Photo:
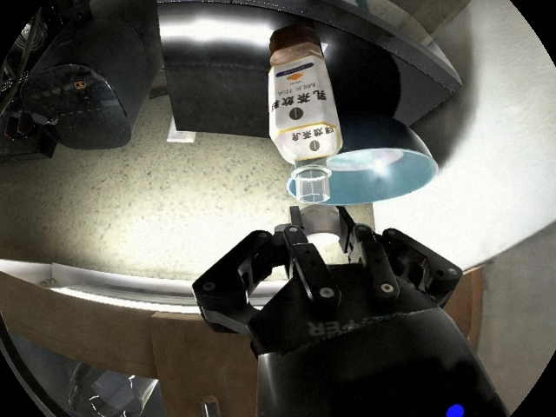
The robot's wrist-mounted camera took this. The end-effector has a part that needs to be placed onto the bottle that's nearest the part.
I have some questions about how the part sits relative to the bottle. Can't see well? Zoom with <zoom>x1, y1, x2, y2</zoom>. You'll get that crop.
<zoom>270, 180, 370, 280</zoom>
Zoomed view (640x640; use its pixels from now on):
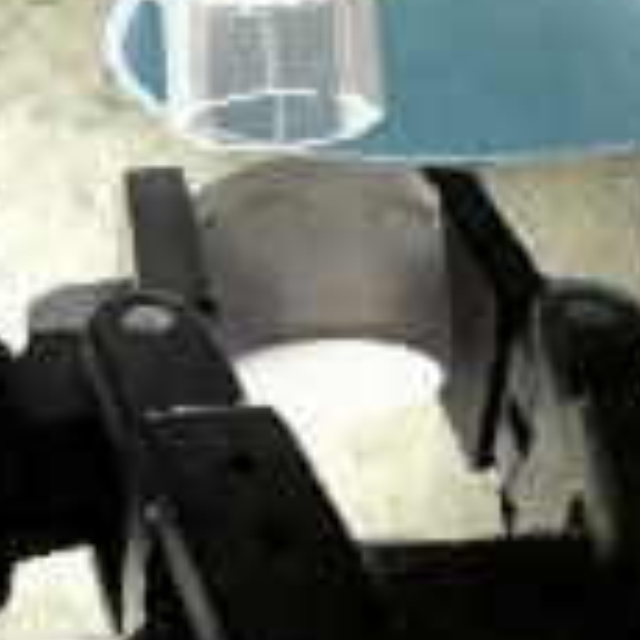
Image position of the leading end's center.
(309, 212)
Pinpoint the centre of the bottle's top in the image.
(276, 122)
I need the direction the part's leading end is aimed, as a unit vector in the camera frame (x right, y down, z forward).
[0.01, -0.90, 0.43]
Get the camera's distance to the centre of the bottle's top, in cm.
17.0 cm
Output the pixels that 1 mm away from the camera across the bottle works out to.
2.3
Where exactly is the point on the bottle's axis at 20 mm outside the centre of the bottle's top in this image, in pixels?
(286, 283)
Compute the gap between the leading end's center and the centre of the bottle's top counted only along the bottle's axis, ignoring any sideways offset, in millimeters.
11.5
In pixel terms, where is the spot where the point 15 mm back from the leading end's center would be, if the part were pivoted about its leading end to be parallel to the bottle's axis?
(316, 335)
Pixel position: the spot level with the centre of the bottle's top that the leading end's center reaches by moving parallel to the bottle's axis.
(303, 121)
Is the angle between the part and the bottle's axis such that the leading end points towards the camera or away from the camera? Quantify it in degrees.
12 degrees away
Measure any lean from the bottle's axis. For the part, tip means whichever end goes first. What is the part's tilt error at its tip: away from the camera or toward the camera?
The tip is off by 12° away from the camera.
